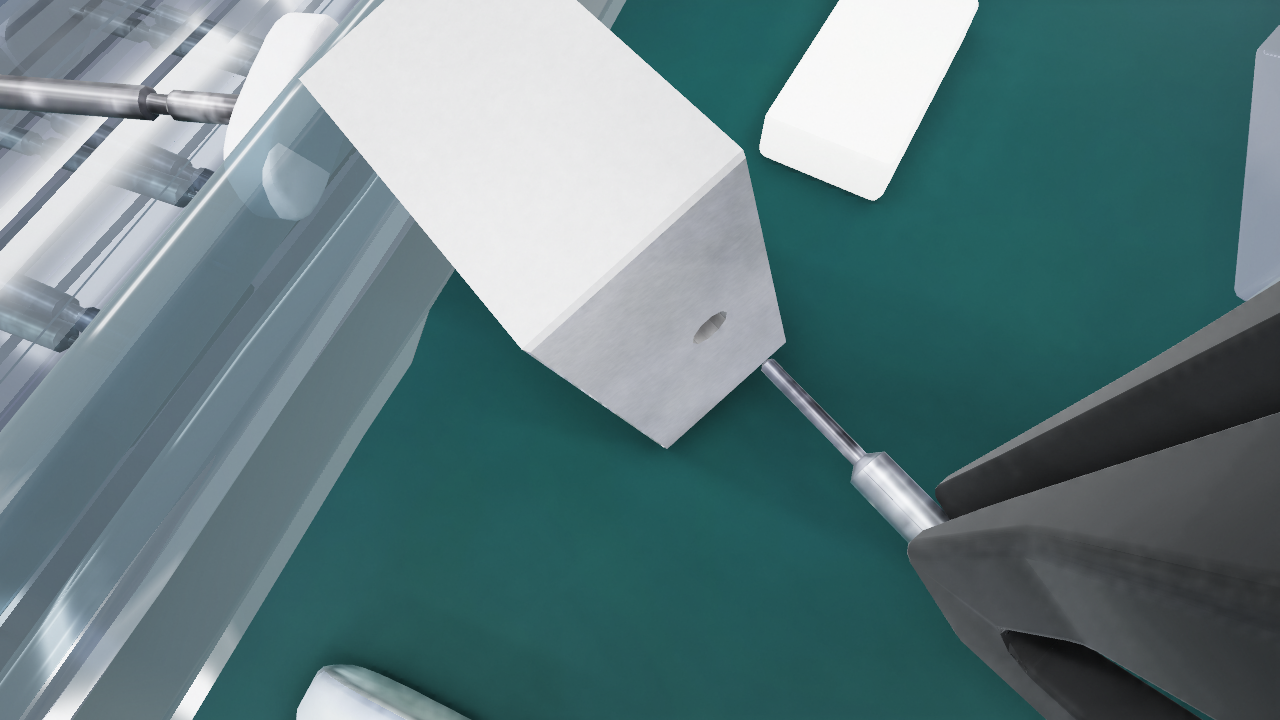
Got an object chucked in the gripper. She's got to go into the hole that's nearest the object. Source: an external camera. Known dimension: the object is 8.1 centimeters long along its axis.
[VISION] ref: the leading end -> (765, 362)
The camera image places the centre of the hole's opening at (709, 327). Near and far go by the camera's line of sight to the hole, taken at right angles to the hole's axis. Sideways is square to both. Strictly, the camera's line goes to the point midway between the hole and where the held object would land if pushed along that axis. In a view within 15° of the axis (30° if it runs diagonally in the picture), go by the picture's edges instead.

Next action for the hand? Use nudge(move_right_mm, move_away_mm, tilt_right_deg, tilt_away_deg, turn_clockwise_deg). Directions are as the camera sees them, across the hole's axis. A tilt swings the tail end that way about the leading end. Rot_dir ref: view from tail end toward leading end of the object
nudge(-2.1, 1.0, 0, 1, 0)
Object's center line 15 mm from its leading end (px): (844, 443)
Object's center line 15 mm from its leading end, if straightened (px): (844, 443)
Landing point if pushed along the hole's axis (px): (719, 315)
